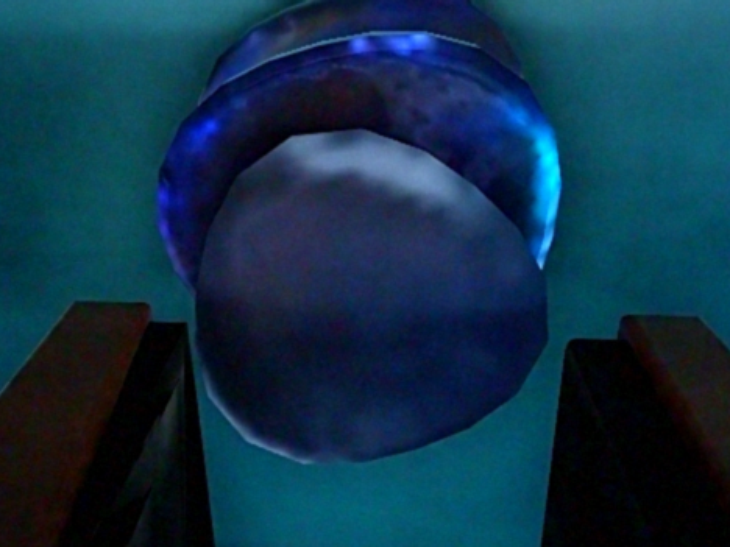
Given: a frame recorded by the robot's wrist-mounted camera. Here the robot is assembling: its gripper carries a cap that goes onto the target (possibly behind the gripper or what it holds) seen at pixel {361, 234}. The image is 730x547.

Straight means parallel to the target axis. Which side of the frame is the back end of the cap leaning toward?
Right

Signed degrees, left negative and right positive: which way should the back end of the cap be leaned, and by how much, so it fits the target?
-2°

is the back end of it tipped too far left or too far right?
right

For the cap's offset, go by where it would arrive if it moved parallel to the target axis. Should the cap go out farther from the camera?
No

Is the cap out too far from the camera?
Yes
